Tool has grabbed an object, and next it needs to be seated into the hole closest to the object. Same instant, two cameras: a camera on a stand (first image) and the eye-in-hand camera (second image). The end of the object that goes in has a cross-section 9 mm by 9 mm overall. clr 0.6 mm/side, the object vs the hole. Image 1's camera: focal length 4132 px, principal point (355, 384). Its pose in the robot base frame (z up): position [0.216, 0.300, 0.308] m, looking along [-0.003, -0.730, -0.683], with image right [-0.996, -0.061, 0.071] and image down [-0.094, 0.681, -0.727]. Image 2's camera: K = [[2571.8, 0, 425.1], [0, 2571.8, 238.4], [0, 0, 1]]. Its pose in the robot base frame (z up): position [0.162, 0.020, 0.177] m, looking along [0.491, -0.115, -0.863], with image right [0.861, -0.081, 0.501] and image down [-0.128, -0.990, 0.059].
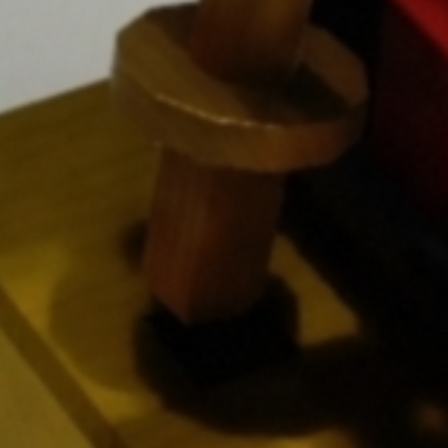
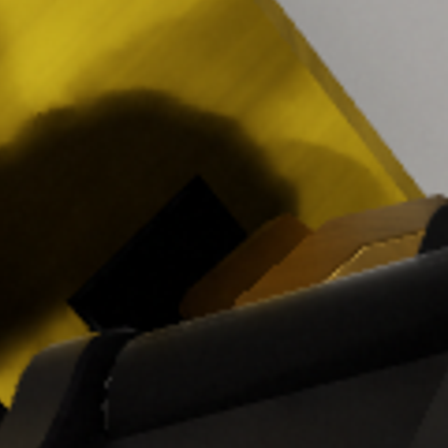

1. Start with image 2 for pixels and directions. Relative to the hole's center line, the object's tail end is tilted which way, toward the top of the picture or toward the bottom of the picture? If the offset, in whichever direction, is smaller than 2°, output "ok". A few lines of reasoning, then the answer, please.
Leading end at (256, 297)
10 mm back along its center line: (318, 346)
If it were straight, that would be at (332, 311)
The difference has a component of 37.4 px toward the bottom of the picture
At about 17.11 px/mm, that's 37.4 / 17.11 = 2.2 mm
Its tail end leans asin(2.2 / 10) = 13° that way, so its leading end points toward the top of the picture
So: Down
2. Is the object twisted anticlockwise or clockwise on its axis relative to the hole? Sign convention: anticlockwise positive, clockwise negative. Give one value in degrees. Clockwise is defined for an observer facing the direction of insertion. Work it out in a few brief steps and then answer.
Across its leading end, its midline runs from (207, 340) to (304, 255)
Matched to the hole, that would run from (207, 339) to (305, 255)
So it's rolled about 1° anticlockwise
So: 1
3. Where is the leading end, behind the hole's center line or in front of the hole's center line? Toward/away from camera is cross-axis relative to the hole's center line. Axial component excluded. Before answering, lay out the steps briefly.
Image 2: leading end at (256, 297), hole at (189, 305)
Image 1: leading end at (197, 303), hole at (222, 335)
Let g be the gap along the axis, d the offset away from image 2's camera, and s the offset downward in image 2
s ≈ -1.2 mm
In image 2 it looks 3.9 mm out along the axis: 0.43 g + 0.9 d + 0.01 s = 3.9
In image 1 it looks 2.9 mm out along the axis: 0.74 g + 0.23 d + 0.64 s = 2.9
Solving: g = 4.2 mm, d = 2.3 mm
So: Behind
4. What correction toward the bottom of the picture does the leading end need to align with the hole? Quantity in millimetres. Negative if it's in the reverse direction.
1.2
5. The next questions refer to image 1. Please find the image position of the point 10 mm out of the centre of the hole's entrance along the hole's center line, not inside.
(227, 259)
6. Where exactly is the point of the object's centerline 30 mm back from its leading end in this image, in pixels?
(248, 33)
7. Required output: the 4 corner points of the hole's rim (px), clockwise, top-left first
(148, 319), (240, 286), (295, 350), (202, 385)
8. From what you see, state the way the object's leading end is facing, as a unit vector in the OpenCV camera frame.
[-0.18, 0.83, 0.52]
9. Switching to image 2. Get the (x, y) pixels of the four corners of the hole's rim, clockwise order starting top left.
(78, 302), (197, 185), (296, 308), (182, 424)
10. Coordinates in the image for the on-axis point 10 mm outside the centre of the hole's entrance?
(260, 319)
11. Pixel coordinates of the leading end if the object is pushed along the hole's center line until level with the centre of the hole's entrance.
(225, 292)
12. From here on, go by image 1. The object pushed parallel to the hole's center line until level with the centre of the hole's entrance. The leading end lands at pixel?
(195, 336)
